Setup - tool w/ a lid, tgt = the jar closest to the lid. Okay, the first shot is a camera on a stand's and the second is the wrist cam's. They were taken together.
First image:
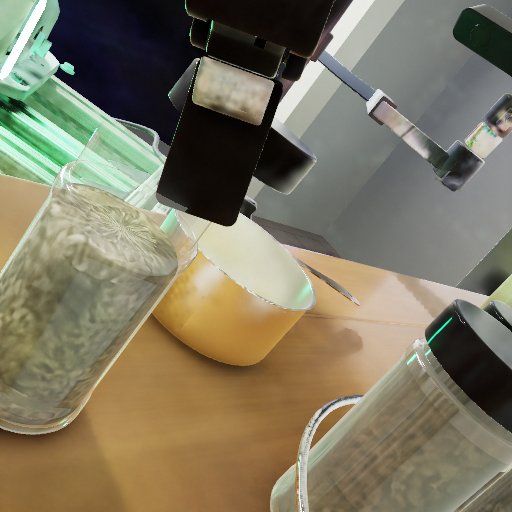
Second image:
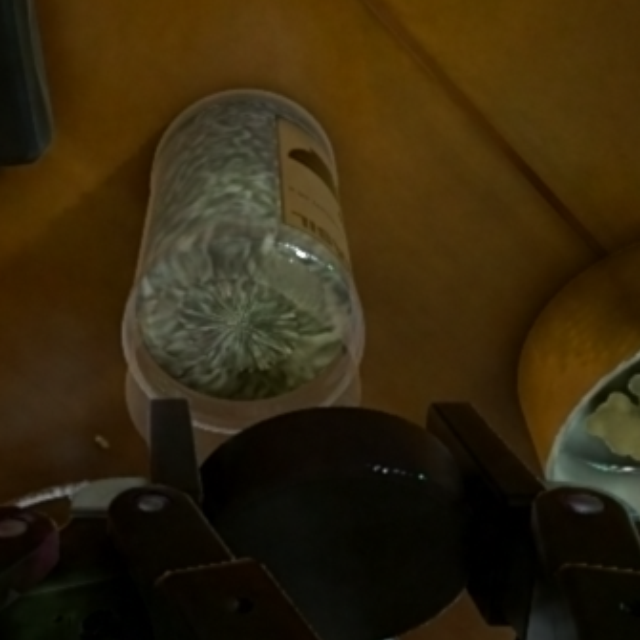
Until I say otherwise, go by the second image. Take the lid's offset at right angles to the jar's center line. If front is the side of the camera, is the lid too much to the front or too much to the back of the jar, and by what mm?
Too much to the back, 13 mm.

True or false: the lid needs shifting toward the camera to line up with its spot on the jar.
True

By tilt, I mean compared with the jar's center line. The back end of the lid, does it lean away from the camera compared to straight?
Yes

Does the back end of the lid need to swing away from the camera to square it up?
No

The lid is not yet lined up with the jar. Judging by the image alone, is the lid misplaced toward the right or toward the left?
Toward the right

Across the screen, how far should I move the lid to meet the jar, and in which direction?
12 mm to the left

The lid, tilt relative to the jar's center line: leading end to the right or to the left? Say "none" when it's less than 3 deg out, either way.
left

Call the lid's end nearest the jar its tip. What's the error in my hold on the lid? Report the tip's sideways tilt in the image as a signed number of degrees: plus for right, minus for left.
-4°
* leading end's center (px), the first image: (230, 144)
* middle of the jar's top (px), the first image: (135, 206)
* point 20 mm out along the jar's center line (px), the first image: (173, 149)
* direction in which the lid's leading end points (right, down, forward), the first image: [-0.63, 0.73, 0.25]
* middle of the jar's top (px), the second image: (241, 346)
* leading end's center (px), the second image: (321, 505)
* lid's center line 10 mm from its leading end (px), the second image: (330, 554)
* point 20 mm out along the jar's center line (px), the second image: (241, 417)
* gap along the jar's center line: 2.7 cm
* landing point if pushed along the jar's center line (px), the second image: (311, 400)
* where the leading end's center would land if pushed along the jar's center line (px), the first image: (179, 216)
